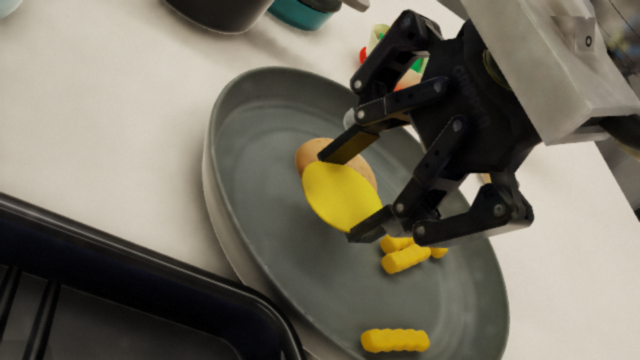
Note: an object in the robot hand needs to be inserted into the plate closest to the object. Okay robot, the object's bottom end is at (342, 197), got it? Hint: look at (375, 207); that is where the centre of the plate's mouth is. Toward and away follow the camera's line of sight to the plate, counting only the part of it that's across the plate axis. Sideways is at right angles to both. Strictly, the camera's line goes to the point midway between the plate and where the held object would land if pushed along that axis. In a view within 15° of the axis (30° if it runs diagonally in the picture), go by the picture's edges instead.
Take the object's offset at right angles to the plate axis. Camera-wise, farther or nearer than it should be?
Nearer
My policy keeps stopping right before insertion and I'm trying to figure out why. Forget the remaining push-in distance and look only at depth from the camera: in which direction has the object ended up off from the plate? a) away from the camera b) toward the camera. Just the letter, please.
b
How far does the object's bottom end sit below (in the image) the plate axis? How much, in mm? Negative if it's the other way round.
-18.6
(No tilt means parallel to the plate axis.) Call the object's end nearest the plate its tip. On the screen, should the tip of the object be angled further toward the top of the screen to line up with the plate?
No
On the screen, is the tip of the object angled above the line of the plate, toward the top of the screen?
Yes
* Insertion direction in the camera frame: [-0.60, 0.59, 0.53]
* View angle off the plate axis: 60 deg
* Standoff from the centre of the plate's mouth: 1.9 mm
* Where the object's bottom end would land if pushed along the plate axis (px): (341, 199)
